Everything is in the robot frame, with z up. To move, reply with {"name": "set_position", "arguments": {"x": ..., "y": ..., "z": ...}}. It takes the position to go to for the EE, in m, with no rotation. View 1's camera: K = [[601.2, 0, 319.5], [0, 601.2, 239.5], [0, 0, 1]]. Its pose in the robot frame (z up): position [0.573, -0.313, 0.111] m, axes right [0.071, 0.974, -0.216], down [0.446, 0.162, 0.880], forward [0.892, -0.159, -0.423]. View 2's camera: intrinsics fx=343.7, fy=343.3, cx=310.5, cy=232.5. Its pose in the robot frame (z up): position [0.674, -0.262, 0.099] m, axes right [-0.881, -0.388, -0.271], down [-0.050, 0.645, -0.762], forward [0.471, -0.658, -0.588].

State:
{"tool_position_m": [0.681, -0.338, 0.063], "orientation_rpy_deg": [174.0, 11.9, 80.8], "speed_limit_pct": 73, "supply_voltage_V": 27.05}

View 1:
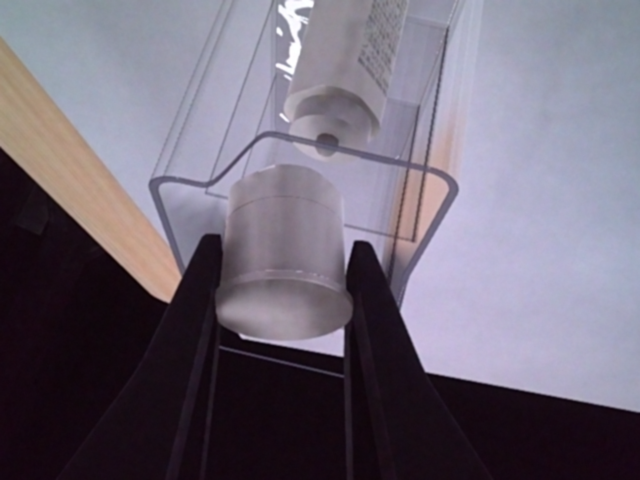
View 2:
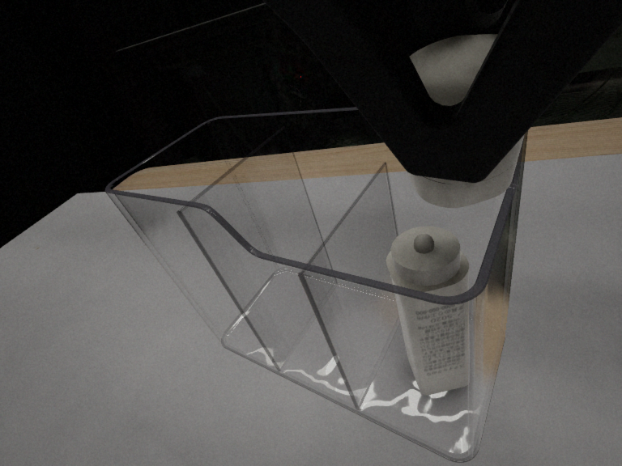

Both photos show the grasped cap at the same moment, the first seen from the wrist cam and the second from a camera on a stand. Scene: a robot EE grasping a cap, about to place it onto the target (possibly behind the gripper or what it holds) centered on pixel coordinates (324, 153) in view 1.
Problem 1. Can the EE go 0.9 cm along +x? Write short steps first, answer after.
Now at [0.681, -0.338, 0.063]
Move by [0.009, 0.000, 0.000]
x: 0.681 + 0.009 = 0.690
y: -0.338 + 0.000 = -0.338
z: 0.063 + 0.000 = 0.063
Answer: {"name": "set_position", "arguments": {"x": 0.690, "y": -0.338, "z": 0.063}}

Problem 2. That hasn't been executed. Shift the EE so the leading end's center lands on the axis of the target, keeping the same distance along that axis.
{"name": "set_position", "arguments": {"x": 0.690, "y": -0.334, "z": 0.063}}
